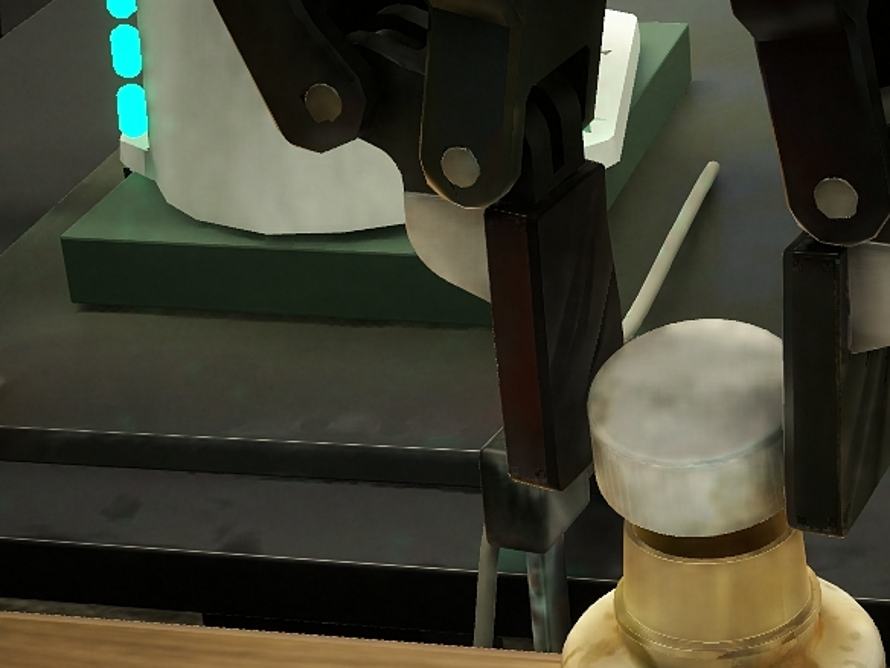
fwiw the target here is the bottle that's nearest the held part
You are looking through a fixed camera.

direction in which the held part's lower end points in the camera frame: [0.18, 0.76, 0.62]
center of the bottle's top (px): (711, 516)
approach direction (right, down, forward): [0.10, 0.90, 0.42]
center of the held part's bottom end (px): (706, 458)
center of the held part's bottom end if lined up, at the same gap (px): (706, 451)

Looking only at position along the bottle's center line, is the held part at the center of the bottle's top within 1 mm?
no
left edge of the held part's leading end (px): (595, 472)
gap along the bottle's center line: 9.2 mm
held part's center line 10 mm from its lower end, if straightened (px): (701, 386)
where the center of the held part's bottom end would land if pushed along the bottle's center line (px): (711, 523)

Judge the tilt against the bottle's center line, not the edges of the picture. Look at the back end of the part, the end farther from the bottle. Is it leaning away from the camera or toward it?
Toward it

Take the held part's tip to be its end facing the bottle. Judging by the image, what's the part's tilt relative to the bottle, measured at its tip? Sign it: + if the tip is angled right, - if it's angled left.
4°

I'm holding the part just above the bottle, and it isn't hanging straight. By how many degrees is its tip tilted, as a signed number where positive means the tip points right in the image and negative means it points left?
4°

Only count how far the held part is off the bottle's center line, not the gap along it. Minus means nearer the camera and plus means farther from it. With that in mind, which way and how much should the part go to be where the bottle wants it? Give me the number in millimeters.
+1.8 mm
